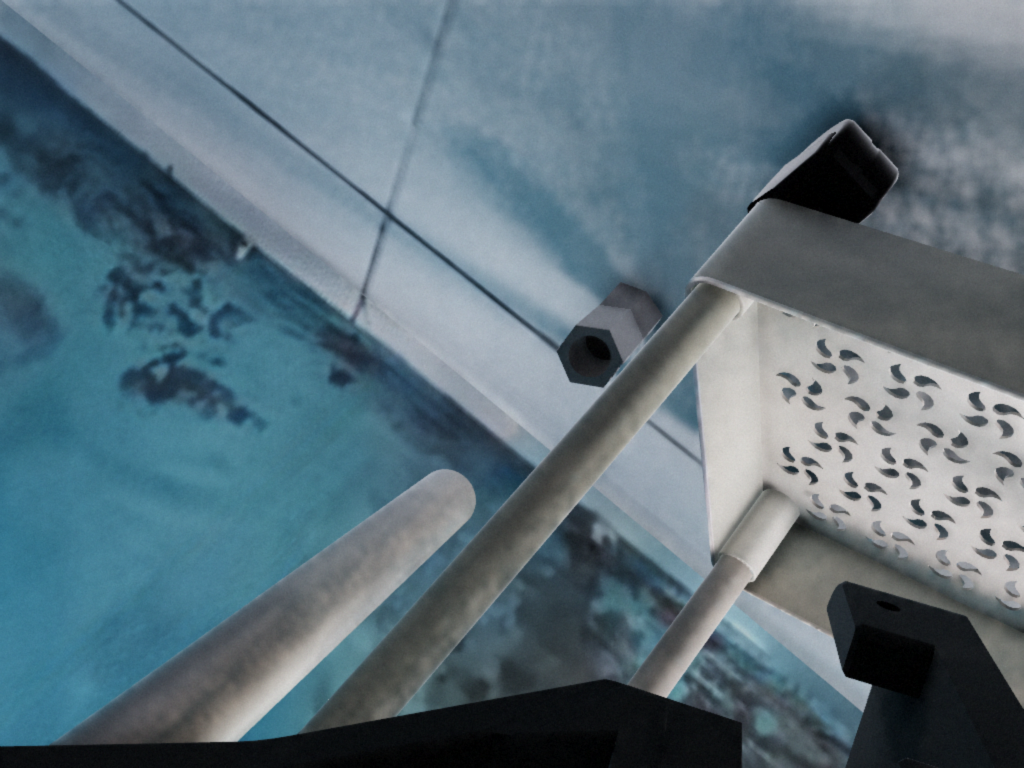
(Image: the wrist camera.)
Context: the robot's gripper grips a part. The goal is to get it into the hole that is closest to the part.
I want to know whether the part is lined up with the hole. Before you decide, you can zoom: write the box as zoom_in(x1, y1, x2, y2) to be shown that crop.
zoom_in(260, 230, 630, 600)
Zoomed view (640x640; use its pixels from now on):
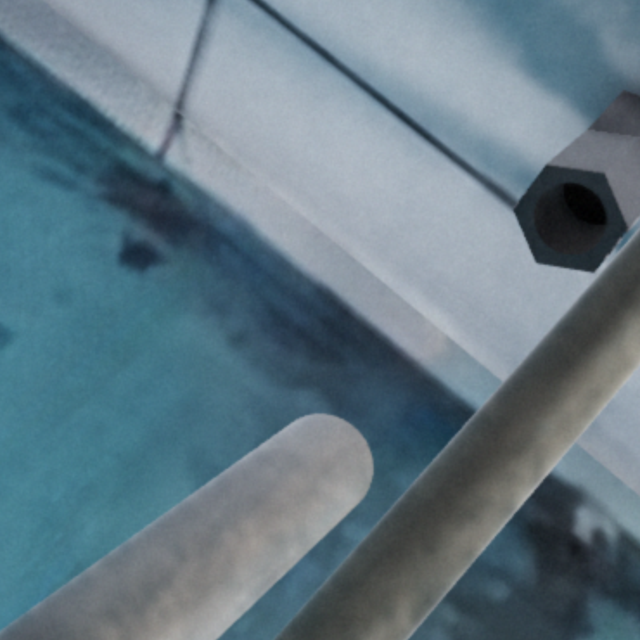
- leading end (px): (323, 464)
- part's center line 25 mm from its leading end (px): (272, 506)
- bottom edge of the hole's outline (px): (569, 254)
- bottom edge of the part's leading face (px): (322, 515)
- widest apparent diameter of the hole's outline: 74 px
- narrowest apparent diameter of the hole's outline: 70 px
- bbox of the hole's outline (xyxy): [534, 182, 606, 254]
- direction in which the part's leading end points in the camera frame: [0.22, -0.13, 0.97]
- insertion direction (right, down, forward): [0.28, -0.24, 0.93]
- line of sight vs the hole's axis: 18 degrees
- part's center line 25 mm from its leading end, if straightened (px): (262, 525)
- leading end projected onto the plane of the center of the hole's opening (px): (569, 218)
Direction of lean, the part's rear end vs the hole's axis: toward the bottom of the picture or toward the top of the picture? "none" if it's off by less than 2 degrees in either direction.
up
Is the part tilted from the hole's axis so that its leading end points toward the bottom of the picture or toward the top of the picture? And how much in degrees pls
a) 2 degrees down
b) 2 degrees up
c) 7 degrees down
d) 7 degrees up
c
